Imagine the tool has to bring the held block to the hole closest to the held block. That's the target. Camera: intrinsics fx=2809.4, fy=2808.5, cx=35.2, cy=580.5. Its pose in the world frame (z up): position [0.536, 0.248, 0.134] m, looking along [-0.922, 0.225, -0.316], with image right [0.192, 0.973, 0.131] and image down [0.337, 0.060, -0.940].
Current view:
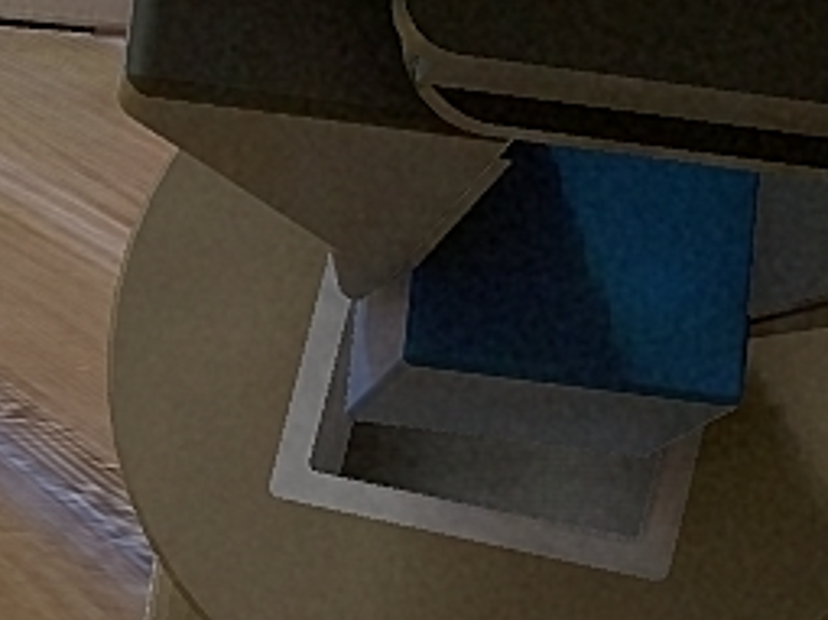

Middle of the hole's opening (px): (511, 344)
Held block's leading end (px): (510, 288)
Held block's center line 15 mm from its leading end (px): (556, 247)
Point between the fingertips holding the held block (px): (517, 239)
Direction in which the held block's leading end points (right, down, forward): [-0.07, 0.11, 0.99]
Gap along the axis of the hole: 4.6 mm
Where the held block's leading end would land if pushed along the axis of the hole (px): (515, 303)
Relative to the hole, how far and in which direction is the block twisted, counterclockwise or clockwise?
It's twisted 8° counterclockwise.
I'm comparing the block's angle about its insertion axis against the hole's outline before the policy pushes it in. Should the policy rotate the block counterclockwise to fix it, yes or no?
No.
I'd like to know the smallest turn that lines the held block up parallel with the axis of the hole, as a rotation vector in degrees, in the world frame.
[7, -3, -16]
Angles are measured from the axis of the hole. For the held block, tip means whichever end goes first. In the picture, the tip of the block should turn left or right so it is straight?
right
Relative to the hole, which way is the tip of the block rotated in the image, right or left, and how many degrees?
Left, 16 degrees
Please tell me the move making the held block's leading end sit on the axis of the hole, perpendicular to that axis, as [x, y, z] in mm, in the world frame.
[1.5, -0.3, -3.1]
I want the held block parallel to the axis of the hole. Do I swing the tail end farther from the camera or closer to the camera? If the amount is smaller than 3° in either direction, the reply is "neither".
Farther
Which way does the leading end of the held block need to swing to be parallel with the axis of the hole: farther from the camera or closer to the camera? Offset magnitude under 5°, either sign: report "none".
Closer
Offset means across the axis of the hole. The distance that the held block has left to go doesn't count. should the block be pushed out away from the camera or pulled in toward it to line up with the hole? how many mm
pulled in toward the camera, 3.2 mm
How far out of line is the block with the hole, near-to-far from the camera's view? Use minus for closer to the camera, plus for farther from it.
+3.2 mm
